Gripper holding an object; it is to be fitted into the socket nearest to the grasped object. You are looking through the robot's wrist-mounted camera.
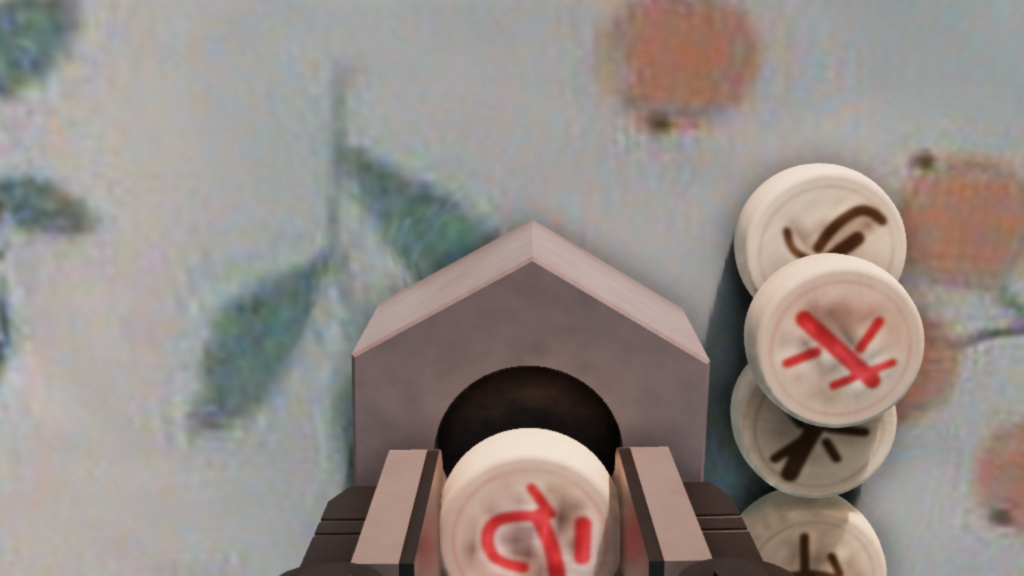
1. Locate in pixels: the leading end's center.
[529, 509]

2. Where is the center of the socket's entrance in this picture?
[528, 456]

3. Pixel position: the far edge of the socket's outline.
[527, 544]

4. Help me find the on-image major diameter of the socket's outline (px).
189 px

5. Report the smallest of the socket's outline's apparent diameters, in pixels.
177 px

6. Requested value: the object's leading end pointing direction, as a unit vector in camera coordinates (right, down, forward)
[0.01, -0.23, 0.97]

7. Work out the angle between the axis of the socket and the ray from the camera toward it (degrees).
21.2°

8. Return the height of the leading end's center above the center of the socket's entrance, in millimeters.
1.5 mm

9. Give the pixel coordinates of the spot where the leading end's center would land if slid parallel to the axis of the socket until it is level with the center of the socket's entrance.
[529, 505]

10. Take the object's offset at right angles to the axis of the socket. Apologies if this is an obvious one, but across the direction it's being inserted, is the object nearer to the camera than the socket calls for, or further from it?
further

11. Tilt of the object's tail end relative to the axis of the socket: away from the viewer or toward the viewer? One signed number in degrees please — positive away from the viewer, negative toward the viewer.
0.2

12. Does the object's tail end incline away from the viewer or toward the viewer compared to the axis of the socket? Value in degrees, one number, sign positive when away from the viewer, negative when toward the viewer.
0.2
